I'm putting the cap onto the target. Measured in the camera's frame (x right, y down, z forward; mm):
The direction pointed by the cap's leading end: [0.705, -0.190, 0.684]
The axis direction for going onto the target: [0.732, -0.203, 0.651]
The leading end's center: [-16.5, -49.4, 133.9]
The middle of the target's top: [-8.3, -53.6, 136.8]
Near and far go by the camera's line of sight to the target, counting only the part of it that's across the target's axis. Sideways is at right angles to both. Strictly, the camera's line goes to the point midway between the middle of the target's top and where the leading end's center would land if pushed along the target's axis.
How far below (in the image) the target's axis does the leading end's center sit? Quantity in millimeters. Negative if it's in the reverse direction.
3.3

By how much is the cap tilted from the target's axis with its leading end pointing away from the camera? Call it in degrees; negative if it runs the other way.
2

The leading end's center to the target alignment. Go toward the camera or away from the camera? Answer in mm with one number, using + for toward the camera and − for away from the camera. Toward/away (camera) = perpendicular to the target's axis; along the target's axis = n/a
2.3

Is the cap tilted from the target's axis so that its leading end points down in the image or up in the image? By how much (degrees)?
Down, 1°
